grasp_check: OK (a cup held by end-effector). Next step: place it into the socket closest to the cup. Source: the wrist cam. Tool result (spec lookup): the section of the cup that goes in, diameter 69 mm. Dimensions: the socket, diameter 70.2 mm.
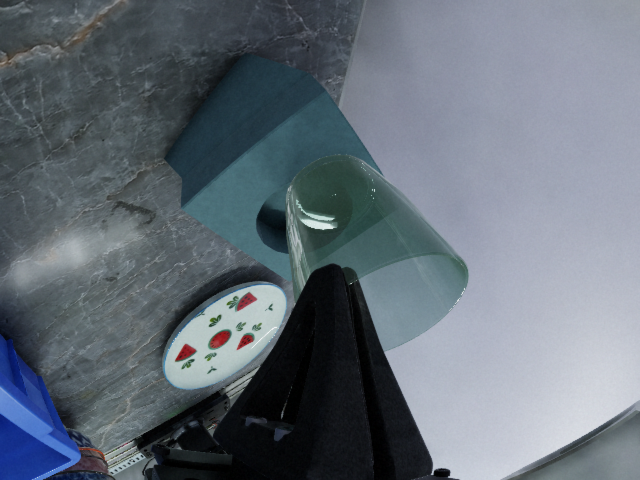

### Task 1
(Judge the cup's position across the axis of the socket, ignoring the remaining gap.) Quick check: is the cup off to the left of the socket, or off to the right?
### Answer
It's off to the right.
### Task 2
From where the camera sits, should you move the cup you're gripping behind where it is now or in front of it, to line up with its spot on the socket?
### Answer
Behind
